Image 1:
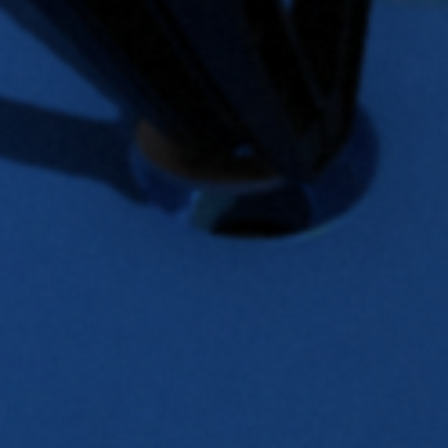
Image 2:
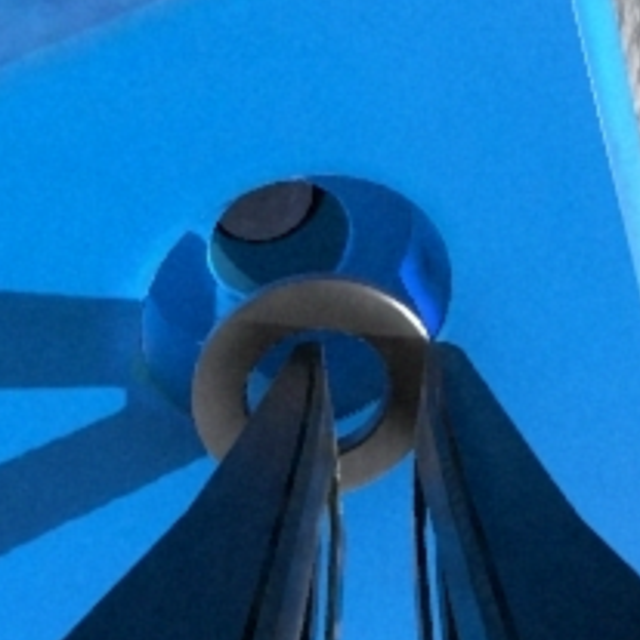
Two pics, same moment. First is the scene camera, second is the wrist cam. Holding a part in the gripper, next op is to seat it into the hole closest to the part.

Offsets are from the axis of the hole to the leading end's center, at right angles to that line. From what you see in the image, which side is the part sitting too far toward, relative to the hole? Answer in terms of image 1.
The left
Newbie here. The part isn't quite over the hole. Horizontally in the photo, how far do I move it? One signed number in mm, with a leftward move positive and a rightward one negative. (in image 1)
-2.9 mm
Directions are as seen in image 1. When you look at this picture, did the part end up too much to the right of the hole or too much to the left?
left
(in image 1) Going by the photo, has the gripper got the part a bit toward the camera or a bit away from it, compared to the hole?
A bit toward the camera, 4.9 mm.
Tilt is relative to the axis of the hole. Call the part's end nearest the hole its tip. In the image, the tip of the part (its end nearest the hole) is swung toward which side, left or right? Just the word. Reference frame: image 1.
right
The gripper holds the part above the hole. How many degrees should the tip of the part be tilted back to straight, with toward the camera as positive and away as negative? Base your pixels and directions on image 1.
-12°
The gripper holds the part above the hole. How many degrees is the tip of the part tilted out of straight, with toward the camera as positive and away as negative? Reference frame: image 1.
+12°
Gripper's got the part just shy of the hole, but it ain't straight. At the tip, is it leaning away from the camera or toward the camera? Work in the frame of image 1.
Toward
